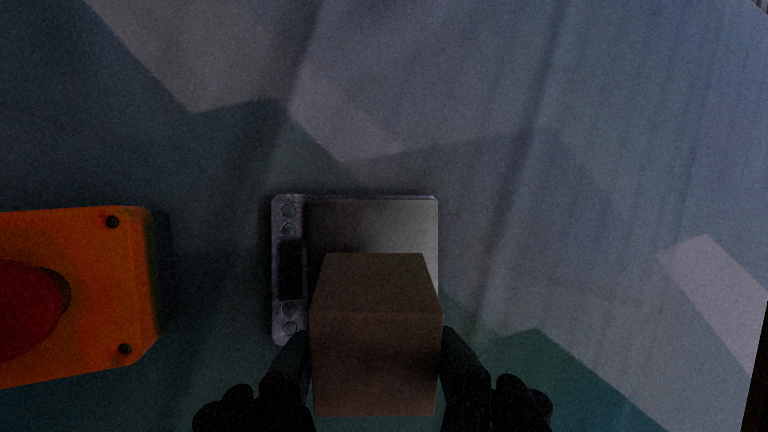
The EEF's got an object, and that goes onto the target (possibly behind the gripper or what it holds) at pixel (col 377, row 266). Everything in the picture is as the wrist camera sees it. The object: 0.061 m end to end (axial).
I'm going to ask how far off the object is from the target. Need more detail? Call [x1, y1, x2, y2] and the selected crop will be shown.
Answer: [220, 112, 540, 432]
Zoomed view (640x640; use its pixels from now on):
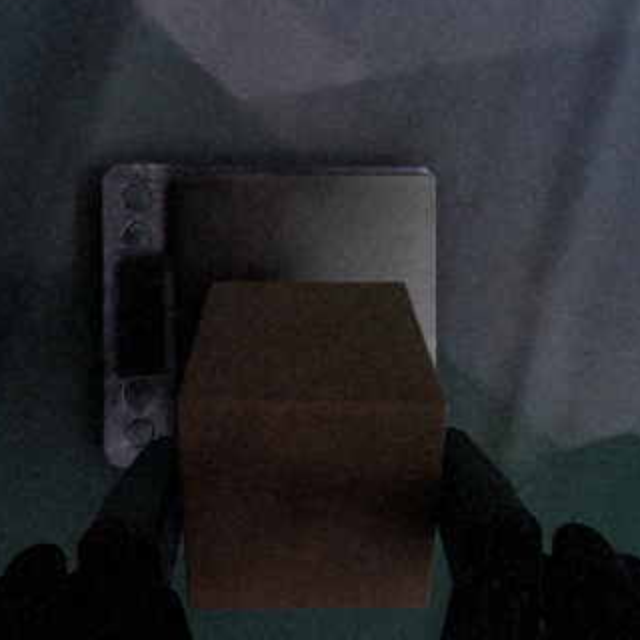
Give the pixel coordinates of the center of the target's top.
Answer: [314, 308]
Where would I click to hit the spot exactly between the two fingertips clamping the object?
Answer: [308, 438]
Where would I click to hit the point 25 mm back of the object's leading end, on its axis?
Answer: [309, 415]
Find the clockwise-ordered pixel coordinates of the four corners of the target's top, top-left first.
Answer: [172, 170], [438, 172], [438, 428], [175, 461]
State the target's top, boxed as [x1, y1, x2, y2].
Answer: [172, 170, 438, 461]
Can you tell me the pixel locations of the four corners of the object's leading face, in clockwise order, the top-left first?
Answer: [211, 280], [405, 280], [394, 442], [217, 444]
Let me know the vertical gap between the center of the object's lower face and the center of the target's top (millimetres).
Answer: 30.6
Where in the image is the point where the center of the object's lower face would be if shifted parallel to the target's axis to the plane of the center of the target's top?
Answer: [285, 345]
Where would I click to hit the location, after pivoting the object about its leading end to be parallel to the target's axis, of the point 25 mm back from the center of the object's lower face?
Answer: [331, 388]
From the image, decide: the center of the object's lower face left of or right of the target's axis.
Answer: left
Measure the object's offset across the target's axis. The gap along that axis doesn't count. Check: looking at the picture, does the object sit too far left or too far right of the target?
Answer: Too far left
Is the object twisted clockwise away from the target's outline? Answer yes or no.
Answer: No
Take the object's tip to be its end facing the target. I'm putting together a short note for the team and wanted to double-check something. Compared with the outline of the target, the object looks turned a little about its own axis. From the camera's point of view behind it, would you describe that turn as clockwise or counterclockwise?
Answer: Counterclockwise
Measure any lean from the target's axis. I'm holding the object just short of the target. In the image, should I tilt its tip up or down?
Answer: Down
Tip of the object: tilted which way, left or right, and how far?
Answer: 14.0° to the right
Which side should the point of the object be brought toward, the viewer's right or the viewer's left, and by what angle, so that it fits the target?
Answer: The viewer's left, 14.0°
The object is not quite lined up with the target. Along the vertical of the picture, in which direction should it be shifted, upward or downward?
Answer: Upward
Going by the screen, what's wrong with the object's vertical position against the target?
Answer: It's low
